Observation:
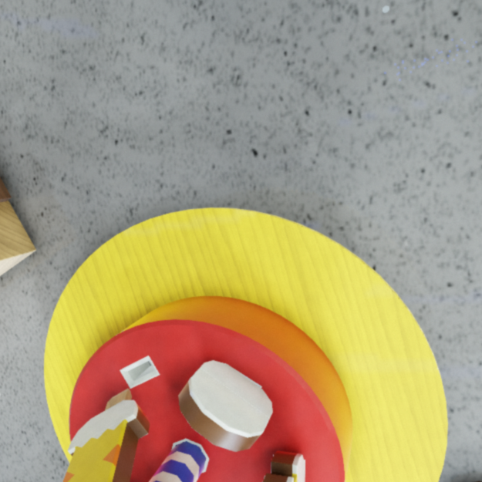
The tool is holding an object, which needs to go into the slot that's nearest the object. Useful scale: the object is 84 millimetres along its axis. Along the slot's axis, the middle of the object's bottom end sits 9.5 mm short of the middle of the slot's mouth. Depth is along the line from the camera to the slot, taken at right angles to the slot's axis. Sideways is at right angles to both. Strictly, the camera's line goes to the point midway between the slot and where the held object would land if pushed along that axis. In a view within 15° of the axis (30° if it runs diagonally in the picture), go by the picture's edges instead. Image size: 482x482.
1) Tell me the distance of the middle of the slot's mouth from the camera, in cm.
20.4 cm
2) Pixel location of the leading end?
(121, 394)
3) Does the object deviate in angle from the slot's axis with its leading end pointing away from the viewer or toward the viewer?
away
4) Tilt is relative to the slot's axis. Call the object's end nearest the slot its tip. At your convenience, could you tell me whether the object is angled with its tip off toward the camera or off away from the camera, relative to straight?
Away
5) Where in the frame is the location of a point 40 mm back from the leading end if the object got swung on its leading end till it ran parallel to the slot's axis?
(63, 446)
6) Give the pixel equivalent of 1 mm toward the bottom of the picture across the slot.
2.8
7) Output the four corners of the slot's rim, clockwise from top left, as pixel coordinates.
(123, 371), (147, 359), (156, 373), (131, 385)
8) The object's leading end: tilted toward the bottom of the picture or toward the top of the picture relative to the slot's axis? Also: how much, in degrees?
up, 16 deg
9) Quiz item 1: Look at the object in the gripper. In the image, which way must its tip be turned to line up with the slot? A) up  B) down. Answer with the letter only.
B
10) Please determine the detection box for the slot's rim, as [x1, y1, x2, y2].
[123, 359, 156, 385]
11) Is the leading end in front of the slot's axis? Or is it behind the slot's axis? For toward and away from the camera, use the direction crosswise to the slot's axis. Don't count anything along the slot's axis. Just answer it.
behind
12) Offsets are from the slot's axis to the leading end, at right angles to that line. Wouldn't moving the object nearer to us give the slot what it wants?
Yes
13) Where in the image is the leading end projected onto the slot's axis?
(128, 381)
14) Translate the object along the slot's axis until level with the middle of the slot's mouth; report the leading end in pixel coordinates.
(132, 384)
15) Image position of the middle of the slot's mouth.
(139, 372)
